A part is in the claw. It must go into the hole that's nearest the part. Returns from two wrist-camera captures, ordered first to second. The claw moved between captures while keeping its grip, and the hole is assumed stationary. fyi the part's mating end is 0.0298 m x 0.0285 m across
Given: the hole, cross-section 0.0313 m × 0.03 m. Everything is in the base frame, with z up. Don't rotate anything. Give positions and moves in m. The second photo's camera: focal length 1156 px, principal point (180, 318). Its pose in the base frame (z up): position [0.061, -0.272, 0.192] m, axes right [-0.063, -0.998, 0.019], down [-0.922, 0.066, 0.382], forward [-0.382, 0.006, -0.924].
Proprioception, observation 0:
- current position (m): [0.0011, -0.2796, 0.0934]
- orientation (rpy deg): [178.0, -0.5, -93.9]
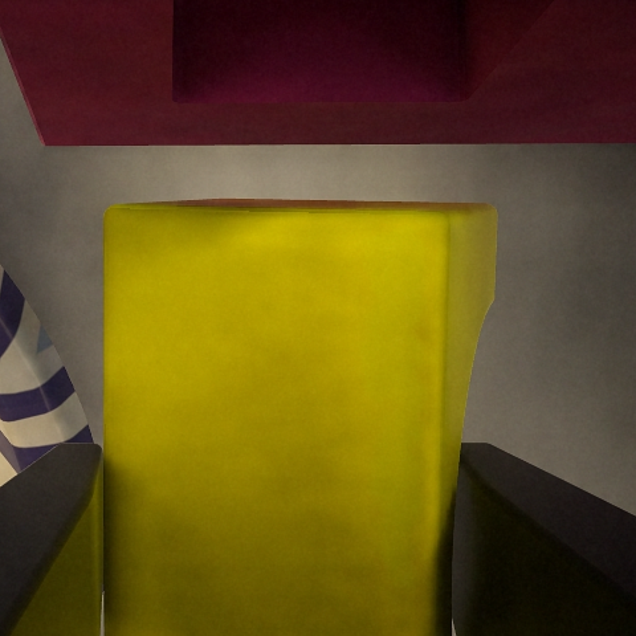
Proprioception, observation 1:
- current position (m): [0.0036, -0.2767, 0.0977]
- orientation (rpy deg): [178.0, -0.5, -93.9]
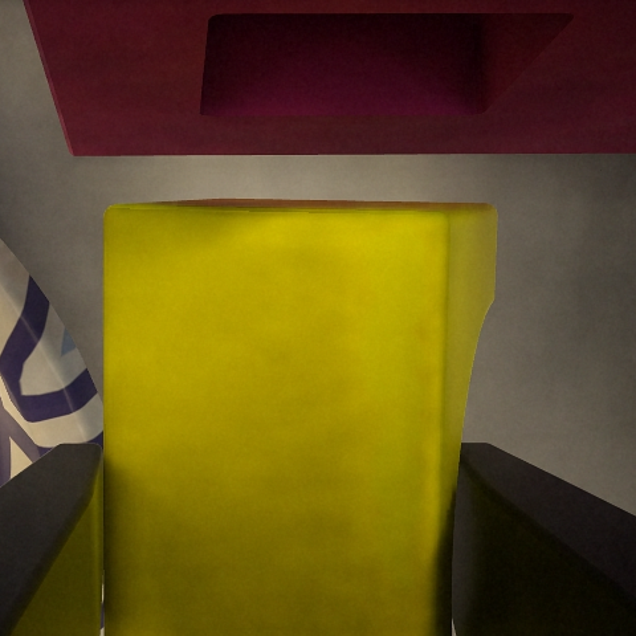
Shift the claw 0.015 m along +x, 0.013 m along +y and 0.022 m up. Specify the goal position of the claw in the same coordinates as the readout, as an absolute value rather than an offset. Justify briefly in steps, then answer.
Now at [0.0036, -0.2767, 0.0977]
Move by [0.0150, 0.0130, 0.0220]
x: 0.0036 + 0.0150 = 0.0186
y: -0.2767 + 0.0130 = -0.2637
z: 0.0977 + 0.0220 = 0.1197
Final answer: [0.0186, -0.2637, 0.1197]
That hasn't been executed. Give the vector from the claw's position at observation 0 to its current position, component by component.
[0.0025, 0.0029, 0.0043]
